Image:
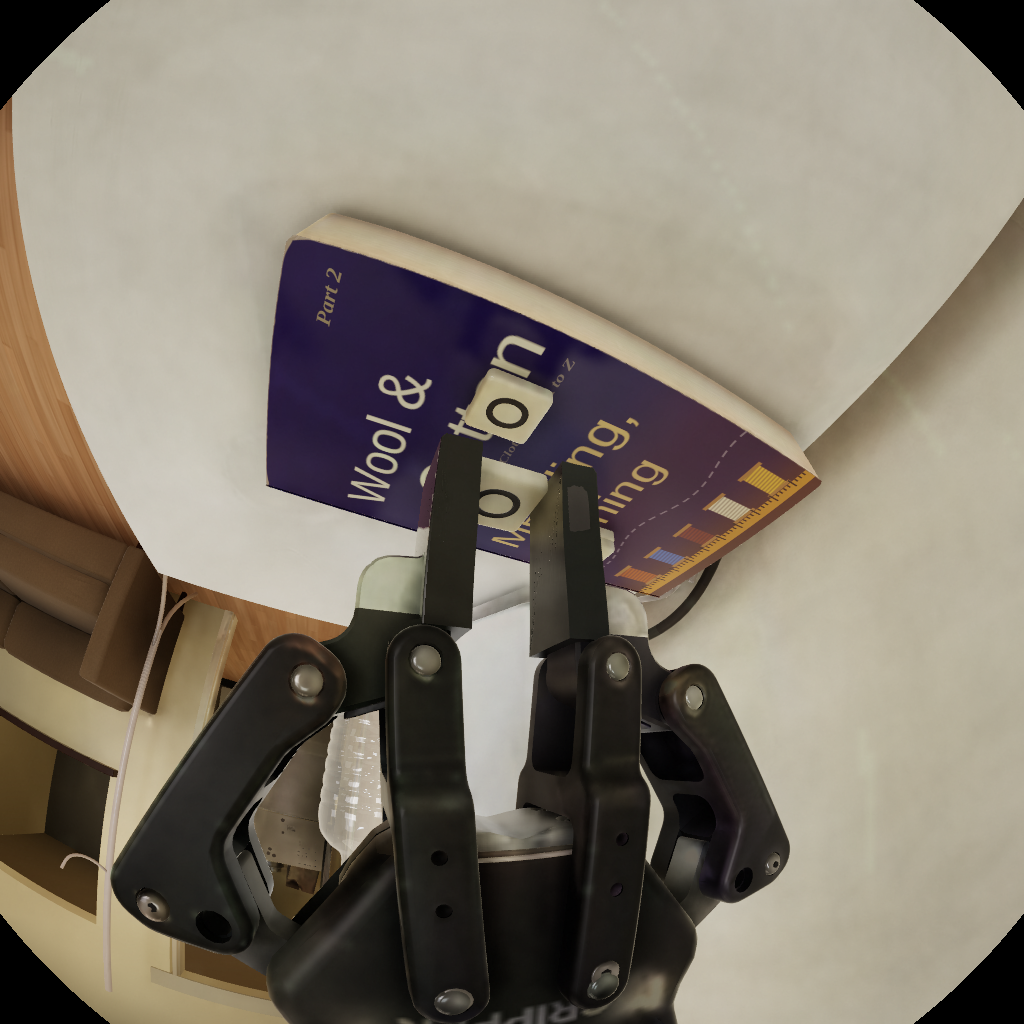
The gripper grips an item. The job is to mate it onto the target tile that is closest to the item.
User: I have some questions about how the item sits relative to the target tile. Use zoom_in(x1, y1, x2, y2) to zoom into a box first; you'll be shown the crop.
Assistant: zoom_in(380, 330, 630, 580)
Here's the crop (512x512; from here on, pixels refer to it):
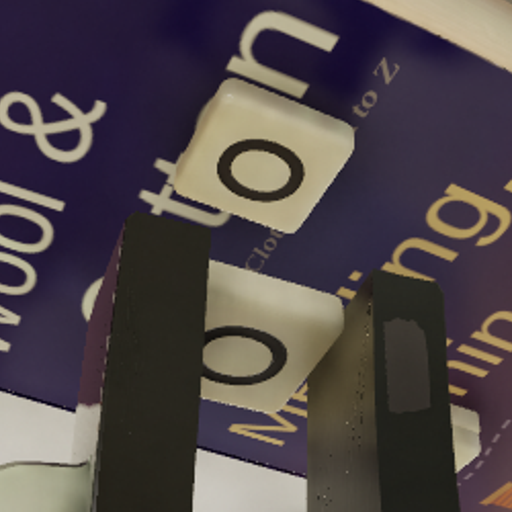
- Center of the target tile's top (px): [261, 170]
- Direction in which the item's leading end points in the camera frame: [-0.04, -0.79, 0.61]
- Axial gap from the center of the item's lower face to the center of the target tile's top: 25.3 mm
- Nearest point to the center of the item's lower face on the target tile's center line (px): [252, 313]
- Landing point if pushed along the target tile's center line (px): [247, 185]
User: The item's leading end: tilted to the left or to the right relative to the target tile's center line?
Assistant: Left
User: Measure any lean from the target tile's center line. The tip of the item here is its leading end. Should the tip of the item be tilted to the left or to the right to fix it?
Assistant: The tip should be tilted to the right.
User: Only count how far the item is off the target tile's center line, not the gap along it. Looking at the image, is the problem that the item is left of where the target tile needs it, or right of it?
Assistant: It's left of it.
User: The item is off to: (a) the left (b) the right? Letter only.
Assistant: a
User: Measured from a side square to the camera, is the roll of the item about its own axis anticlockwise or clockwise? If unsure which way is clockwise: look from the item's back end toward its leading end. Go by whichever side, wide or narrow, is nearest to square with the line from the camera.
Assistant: Clockwise
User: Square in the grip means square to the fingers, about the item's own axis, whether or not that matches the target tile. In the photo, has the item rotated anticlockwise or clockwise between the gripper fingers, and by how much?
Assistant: It has rotated 5° clockwise between the fingers.
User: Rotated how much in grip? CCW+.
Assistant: -5°
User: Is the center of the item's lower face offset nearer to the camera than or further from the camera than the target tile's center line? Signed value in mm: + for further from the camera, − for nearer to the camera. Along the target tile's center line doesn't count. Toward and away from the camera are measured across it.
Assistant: 2.7
